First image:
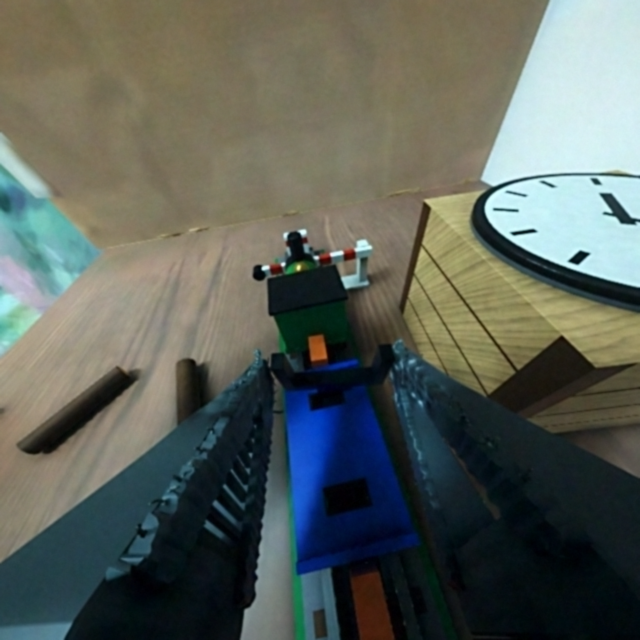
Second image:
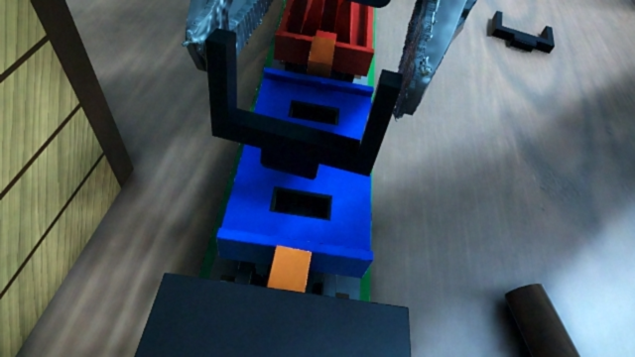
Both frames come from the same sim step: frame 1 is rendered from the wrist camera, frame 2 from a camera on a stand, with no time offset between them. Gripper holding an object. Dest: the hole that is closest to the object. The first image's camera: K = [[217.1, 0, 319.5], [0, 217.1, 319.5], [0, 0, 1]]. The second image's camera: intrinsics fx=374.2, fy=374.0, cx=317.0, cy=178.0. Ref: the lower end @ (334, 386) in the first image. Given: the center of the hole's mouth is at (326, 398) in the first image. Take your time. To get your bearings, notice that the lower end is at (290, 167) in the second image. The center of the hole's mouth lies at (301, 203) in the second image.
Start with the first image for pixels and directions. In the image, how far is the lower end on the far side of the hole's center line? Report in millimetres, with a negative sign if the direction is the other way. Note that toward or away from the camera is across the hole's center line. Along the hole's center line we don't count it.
-1.1
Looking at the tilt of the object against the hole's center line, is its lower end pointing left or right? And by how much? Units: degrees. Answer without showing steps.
left, 1°
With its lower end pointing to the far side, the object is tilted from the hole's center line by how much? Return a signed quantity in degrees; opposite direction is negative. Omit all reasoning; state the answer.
7
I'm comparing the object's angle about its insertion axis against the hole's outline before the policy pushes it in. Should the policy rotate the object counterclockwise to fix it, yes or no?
Yes.
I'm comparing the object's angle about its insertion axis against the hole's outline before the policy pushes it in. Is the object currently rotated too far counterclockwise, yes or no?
No.
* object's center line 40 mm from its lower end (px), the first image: (331, 359)
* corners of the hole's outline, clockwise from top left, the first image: (309, 395), (340, 388), (343, 402), (311, 409)
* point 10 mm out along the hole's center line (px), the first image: (324, 392)
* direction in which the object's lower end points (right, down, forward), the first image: [0.08, 0.55, 0.83]
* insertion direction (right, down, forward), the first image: [0.11, 0.65, 0.75]
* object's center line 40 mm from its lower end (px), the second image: (304, 66)
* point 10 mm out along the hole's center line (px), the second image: (304, 188)
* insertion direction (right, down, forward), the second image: [-0.14, 0.59, 0.80]
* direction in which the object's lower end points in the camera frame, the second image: [-0.15, 0.68, 0.72]
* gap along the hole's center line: 19.7 mm
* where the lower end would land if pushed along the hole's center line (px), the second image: (286, 198)
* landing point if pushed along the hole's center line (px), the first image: (336, 398)
